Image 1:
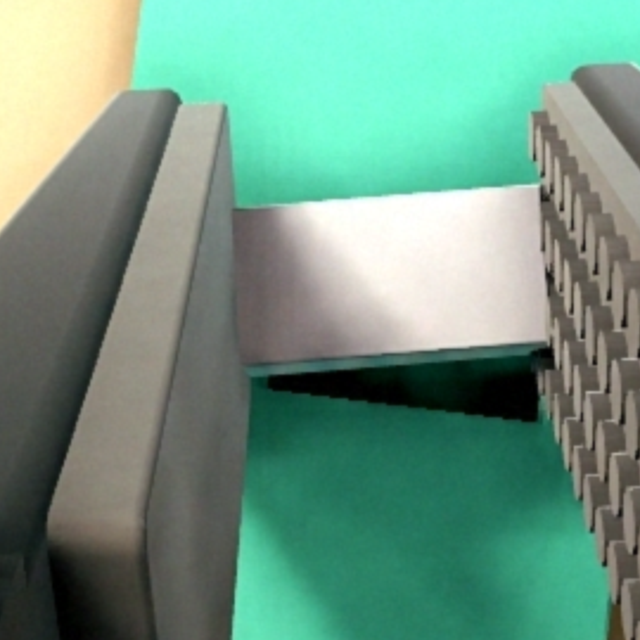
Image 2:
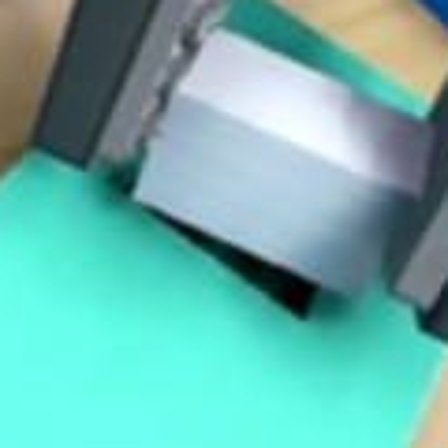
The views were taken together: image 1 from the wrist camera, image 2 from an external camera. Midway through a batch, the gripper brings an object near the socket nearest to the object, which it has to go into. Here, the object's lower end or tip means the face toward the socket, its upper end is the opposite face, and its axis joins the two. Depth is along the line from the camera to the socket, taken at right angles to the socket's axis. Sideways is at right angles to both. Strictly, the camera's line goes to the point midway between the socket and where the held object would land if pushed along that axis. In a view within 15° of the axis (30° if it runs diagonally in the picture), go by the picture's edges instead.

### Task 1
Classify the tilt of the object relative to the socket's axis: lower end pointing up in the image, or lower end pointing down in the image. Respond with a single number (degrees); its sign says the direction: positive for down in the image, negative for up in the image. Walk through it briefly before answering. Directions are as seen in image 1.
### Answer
Lower end at (383, 294)
10 mm back along its center line: (388, 279)
If it were straight, that would be at (379, 273)
The difference has a component of 5.7 px down in the image
At about 15.72 px/mm, that's 5.7 / 15.72 = 0.4 mm
Its upper end leans asin(0.4 / 10) = 2° that way, so its lower end points up in the image
Answer: -2
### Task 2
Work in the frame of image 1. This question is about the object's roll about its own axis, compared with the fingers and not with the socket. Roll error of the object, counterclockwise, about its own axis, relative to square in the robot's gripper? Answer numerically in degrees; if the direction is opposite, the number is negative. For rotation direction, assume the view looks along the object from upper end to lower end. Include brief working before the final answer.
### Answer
Across its lower end, its midline runs from (240, 305) to (526, 282)
Square in the fingers, that would run from (240, 301) to (526, 286)
So it's rolled about 1° counterclockwise
Answer: 1
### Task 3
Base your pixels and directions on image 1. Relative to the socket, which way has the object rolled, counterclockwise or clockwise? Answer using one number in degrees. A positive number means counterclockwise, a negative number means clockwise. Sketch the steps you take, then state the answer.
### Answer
Across its lower end, its midline runs from (240, 305) to (526, 282)
Matched to the socket, that would run from (240, 275) to (525, 312)
So it's rolled about 12° counterclockwise
Answer: 12
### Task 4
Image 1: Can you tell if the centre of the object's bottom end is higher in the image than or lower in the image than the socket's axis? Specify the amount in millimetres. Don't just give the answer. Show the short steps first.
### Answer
Lower end at (383, 294), socket at (408, 331)
Gap along the axis ≈ 4.2 mm
Pushed straight in, it lands at (385, 301)
Its miss has a component of 29.7 px up in the image
Scale that way ≈ 13.87 px/mm
Offset = 29.7 / 13.87 = 2.1 mm
Answer: Higher, 2.1 mm
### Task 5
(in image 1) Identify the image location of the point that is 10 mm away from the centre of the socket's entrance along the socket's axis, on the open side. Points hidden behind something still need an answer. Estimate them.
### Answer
(406, 314)
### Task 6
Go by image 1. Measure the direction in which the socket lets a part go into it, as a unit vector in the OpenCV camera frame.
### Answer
[0.04, 0.00, 1.00]
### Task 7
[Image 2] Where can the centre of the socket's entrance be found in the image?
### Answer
(231, 215)
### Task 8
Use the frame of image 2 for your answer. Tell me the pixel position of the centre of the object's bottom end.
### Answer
(258, 210)
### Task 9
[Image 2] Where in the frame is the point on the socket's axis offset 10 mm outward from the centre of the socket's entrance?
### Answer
(276, 140)
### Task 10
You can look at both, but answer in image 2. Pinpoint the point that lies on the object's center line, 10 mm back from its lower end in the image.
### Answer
(303, 125)
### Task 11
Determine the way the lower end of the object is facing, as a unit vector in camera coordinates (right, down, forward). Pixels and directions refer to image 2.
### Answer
[-0.31, 0.71, 0.63]
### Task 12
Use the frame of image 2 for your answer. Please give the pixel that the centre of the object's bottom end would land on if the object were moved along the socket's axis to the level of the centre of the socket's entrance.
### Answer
(239, 240)
